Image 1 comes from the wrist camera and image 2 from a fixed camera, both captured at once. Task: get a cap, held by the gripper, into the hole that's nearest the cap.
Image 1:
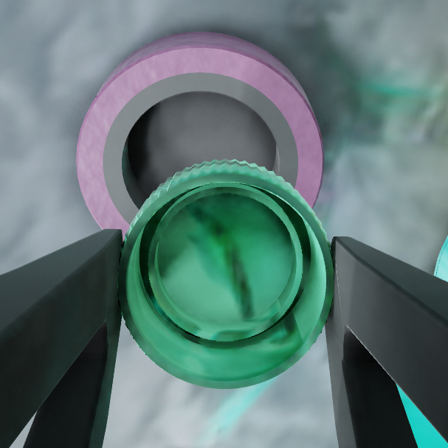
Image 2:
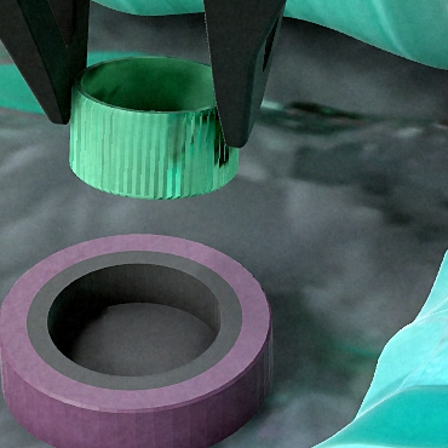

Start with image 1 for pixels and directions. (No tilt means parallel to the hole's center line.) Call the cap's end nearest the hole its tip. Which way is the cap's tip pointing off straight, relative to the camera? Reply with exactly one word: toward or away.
away
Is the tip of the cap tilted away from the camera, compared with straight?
Yes
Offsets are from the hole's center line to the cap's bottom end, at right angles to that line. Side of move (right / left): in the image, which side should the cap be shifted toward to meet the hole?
Left
